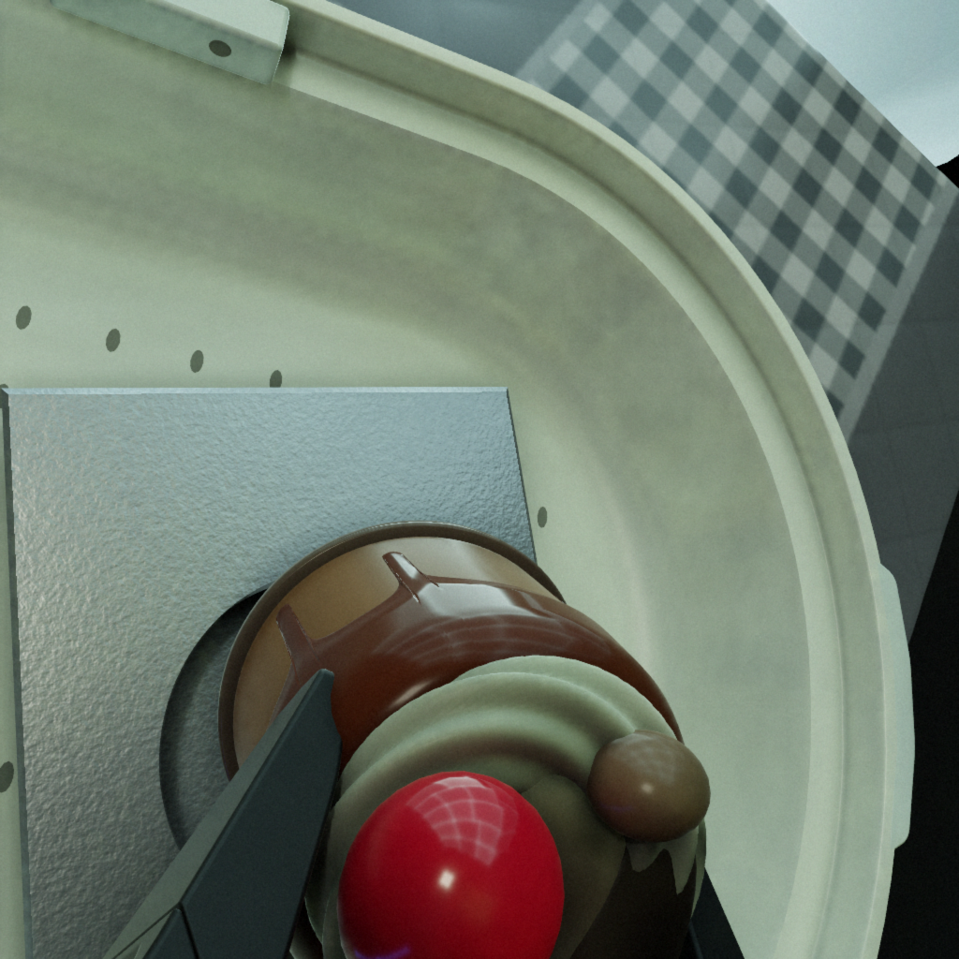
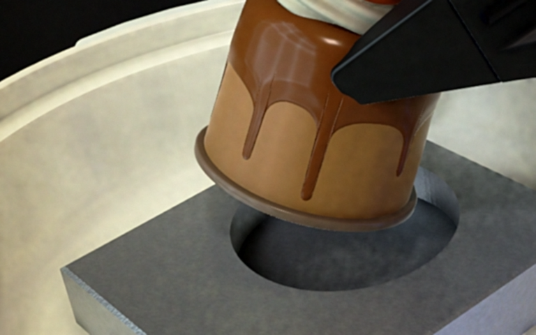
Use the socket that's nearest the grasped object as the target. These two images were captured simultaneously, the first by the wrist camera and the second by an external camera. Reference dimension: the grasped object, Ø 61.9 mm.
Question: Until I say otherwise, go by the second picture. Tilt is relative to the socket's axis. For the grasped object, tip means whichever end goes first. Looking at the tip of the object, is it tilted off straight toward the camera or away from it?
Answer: Toward
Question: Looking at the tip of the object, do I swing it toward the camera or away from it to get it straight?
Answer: Away
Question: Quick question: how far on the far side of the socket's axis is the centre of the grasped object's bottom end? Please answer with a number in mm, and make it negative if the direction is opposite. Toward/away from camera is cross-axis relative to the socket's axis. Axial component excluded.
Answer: 2
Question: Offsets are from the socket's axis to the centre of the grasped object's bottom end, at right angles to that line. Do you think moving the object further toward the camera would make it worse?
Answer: No
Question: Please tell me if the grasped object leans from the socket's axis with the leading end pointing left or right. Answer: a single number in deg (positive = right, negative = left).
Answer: -22
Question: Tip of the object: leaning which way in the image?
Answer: Left
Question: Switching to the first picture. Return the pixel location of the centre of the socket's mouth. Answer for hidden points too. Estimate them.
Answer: (349, 744)
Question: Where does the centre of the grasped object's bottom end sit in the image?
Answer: (409, 700)
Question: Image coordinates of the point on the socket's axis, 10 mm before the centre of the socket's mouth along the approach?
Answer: (366, 743)
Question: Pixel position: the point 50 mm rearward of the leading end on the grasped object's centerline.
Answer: (510, 851)
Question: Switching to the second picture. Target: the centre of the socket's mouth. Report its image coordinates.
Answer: (343, 217)
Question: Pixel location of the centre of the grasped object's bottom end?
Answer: (304, 176)
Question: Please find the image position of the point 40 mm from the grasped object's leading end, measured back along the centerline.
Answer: (342, 40)
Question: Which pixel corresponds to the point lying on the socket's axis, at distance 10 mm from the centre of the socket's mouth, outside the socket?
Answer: (339, 188)
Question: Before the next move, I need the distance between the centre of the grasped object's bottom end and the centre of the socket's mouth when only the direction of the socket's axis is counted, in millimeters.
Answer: 14 mm
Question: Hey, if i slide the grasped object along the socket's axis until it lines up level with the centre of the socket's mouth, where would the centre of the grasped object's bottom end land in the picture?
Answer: (310, 217)
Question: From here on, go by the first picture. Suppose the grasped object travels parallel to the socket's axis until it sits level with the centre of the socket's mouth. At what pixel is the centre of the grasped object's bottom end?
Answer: (383, 704)
